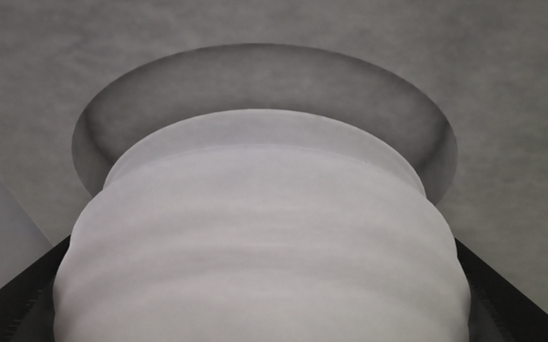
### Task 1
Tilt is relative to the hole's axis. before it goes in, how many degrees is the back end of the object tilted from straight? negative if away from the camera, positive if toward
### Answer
+5°

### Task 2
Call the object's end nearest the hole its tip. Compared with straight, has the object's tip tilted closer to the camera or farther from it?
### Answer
Farther from the camera.

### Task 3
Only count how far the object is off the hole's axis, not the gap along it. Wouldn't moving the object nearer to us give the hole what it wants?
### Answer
Yes

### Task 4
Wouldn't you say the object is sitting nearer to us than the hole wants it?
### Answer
No

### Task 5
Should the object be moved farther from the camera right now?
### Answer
No
